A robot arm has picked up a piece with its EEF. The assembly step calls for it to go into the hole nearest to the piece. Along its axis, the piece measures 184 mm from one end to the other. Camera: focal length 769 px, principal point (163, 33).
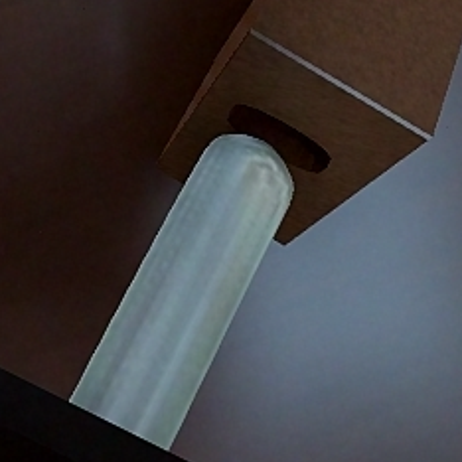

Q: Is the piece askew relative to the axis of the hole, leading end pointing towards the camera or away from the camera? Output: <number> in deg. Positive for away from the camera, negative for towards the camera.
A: 7
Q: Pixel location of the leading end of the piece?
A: (262, 147)
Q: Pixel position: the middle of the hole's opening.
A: (277, 139)
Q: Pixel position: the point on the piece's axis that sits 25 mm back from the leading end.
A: (205, 254)
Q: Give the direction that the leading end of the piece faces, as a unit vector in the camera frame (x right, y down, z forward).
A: [0.45, -0.59, 0.67]
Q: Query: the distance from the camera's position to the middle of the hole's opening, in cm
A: 14.5 cm
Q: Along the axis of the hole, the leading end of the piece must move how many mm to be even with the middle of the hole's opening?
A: 3.1 mm
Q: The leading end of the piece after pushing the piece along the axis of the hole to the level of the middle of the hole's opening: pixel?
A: (268, 134)
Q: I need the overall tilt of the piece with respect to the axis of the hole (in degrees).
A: 7
